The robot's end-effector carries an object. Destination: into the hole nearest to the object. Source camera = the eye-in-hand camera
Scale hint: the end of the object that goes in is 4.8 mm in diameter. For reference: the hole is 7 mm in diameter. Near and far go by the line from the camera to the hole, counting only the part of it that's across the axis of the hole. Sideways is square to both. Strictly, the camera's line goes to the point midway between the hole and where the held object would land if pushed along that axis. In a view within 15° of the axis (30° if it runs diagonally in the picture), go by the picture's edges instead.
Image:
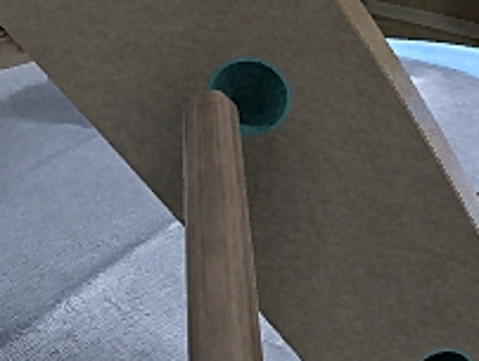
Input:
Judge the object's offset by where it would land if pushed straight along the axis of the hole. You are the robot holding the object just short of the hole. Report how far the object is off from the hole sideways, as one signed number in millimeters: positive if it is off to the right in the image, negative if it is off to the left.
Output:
-2.9 mm

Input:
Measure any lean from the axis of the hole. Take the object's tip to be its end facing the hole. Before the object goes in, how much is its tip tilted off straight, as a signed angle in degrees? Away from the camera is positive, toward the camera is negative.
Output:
-17°

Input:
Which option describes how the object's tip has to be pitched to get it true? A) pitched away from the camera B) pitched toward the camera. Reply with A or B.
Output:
A

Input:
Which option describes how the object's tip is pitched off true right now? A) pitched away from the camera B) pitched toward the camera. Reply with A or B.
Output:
B

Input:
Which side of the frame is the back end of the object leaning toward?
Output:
Right

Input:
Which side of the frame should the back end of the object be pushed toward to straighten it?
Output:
Left

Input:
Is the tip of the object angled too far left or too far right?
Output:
Too far left
